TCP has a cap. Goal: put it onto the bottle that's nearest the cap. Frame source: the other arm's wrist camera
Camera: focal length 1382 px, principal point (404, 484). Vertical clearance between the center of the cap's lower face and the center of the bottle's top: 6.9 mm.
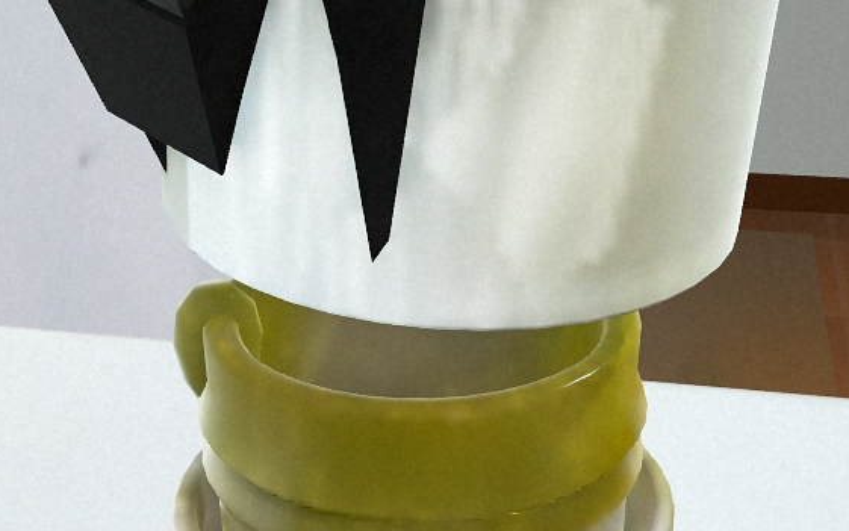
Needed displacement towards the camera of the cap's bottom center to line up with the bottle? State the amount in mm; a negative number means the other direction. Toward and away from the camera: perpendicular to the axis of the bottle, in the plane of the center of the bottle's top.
-1.8
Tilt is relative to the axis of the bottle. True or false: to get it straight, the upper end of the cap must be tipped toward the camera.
False
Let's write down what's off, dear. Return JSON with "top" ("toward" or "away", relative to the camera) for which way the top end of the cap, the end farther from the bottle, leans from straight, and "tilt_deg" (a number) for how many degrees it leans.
{"top": "toward", "tilt_deg": 1.5}
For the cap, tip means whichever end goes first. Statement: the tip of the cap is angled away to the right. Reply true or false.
false
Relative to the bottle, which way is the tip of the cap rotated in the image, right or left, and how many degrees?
Left, 3.3 degrees
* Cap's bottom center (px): (449, 199)
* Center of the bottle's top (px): (405, 299)
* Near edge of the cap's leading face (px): (453, 333)
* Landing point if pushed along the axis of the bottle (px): (448, 312)
